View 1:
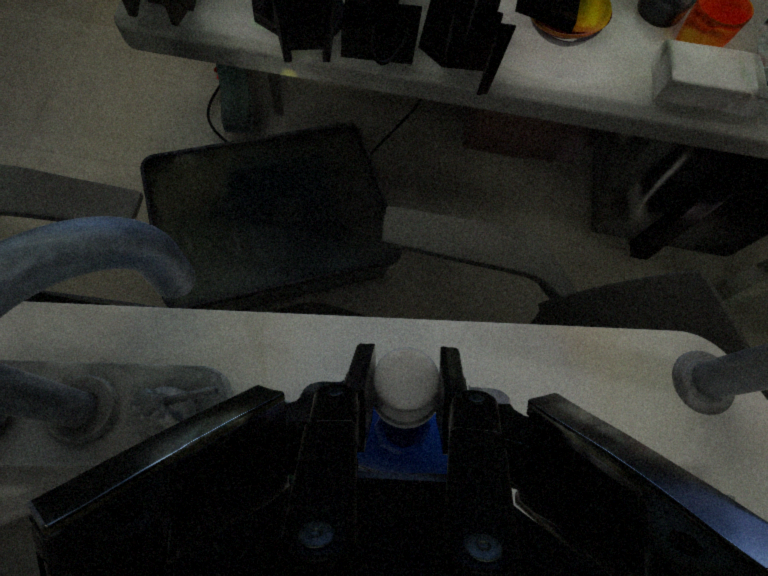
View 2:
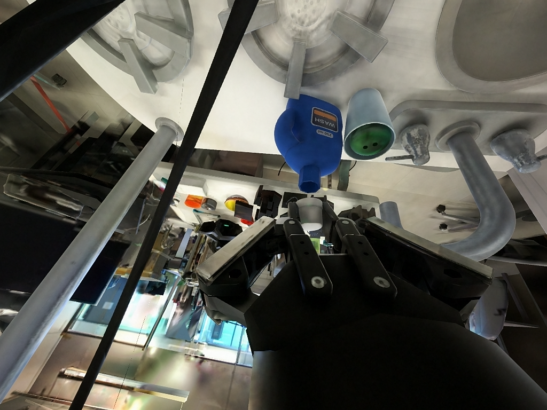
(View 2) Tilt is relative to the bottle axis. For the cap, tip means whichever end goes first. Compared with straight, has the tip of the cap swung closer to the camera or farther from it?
closer

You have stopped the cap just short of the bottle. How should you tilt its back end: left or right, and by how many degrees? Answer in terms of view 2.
Left, 7.2°

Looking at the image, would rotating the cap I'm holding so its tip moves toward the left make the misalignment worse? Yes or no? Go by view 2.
Yes

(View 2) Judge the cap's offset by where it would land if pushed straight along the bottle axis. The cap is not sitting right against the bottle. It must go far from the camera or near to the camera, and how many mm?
Near to the camera, by 10.2 mm.
